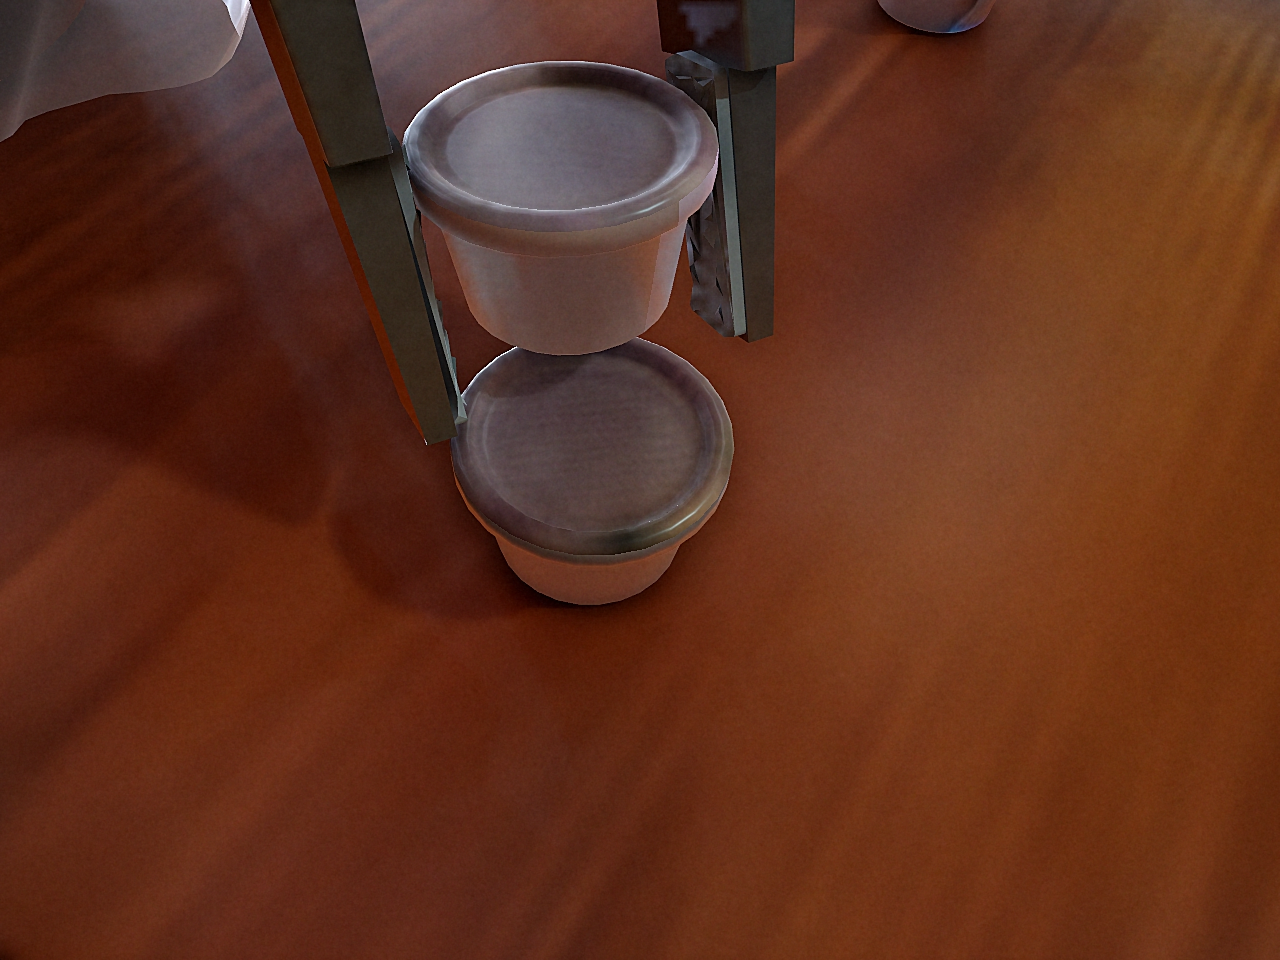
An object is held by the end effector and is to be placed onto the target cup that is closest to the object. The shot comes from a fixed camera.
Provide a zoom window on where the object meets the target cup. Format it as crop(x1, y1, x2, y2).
crop(230, 20, 900, 690)
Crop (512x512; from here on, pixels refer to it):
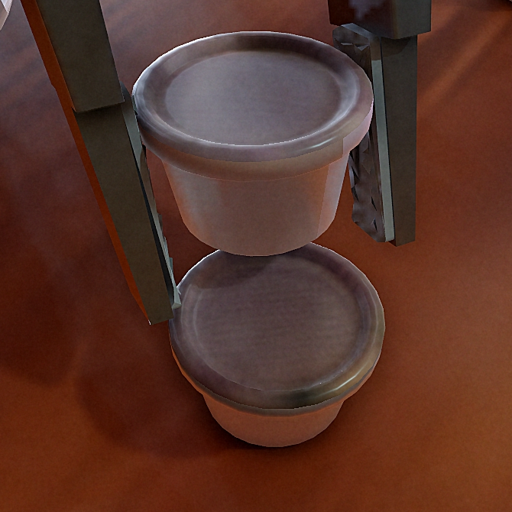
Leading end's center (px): [259, 207]
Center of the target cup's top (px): [277, 313]
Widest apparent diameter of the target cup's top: 218 px
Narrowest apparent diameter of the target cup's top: 171 px
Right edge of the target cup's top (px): [386, 316]
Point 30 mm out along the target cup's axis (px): [282, 195]
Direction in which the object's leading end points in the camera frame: [-0.01, 0.66, 0.75]
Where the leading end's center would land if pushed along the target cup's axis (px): [259, 237]
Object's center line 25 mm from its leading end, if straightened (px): [260, 99]
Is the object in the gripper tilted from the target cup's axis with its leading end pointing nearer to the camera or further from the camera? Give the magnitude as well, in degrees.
Nearer, 6 degrees
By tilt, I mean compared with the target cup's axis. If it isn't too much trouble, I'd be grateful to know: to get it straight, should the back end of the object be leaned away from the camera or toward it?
Toward
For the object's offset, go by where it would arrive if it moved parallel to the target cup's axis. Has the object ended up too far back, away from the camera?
Yes
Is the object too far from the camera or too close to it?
Too far from the camera, by 19.4 mm.
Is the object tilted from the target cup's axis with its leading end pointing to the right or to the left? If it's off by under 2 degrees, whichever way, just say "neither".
Right
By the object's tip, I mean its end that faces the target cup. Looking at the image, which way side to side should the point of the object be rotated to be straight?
Left
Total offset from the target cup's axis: 19.8 mm
